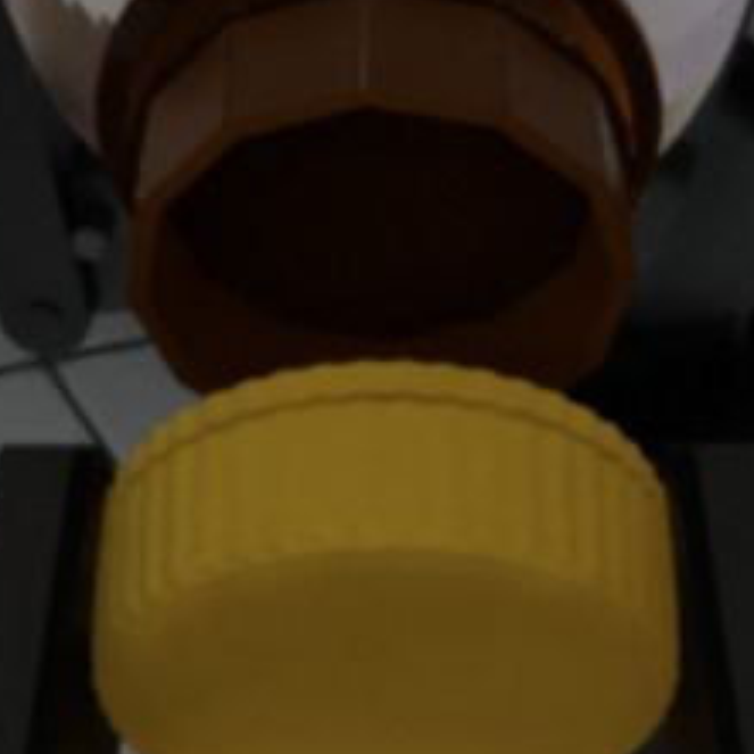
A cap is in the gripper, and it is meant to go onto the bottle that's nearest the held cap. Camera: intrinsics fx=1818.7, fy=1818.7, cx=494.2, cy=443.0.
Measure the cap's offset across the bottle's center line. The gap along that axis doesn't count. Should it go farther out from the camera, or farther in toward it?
Farther in toward the camera, 15.9 mm.
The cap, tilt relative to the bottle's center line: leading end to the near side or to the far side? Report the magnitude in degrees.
near side, 2°
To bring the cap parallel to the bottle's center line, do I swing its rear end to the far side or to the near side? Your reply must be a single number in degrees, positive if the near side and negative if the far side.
2
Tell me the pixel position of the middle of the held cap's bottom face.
(388,538)
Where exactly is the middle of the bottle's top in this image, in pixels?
(382,290)
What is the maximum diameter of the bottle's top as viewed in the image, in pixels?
509 px
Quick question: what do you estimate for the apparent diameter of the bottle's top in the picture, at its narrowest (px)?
355 px
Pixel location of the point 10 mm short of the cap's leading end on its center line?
(388,661)
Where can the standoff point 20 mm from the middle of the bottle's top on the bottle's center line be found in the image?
(383,529)
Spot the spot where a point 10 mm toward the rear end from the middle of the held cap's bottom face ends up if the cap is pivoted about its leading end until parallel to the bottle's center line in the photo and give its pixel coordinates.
(389,658)
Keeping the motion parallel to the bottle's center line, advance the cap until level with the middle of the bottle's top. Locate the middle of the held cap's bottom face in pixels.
(388,442)
